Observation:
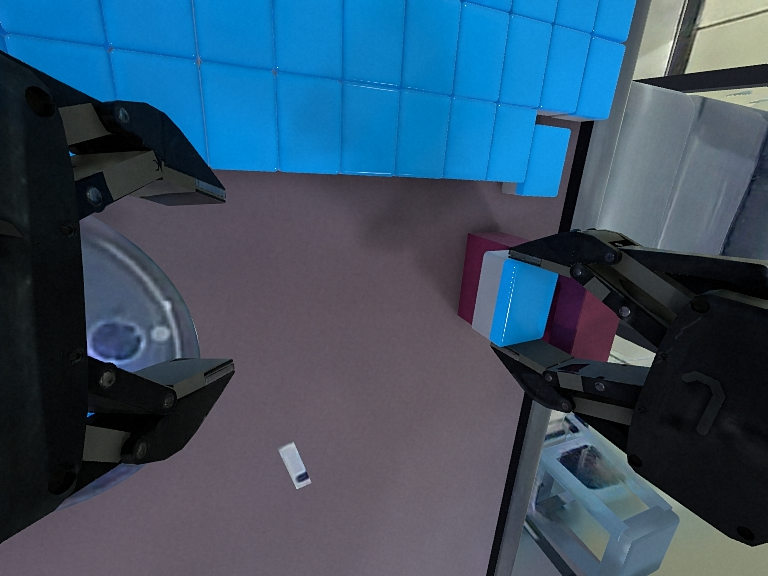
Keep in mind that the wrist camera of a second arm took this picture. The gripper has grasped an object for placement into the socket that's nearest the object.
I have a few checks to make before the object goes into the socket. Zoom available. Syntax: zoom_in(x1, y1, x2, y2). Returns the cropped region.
zoom_in(440, 160, 700, 420)
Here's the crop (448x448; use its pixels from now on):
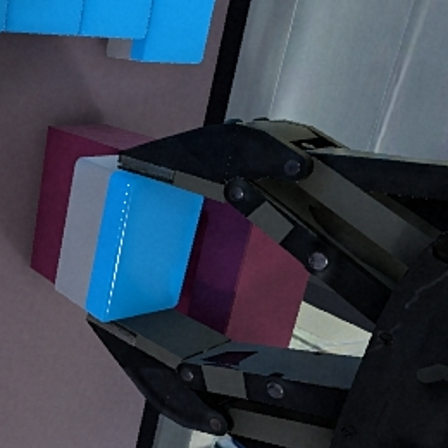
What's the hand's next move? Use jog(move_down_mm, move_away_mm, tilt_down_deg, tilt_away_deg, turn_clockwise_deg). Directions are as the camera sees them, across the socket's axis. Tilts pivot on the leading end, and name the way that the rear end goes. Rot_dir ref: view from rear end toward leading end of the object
jog(13.7, 12.1, -1, 3, -2)
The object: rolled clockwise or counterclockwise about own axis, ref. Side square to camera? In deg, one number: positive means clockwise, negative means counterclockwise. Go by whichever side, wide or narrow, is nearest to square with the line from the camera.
27
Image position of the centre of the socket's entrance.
(165, 265)
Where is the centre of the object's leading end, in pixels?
(164, 229)
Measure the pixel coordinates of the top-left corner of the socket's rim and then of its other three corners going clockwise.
(151, 189), (209, 212), (180, 344), (128, 310)
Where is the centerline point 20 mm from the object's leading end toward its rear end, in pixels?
(123, 234)
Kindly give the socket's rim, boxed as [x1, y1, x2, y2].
[128, 189, 209, 344]
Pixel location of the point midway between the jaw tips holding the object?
(124, 232)
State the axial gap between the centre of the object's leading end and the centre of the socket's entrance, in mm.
9.3
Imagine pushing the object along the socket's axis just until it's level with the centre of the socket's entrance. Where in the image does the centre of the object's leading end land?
(184, 227)
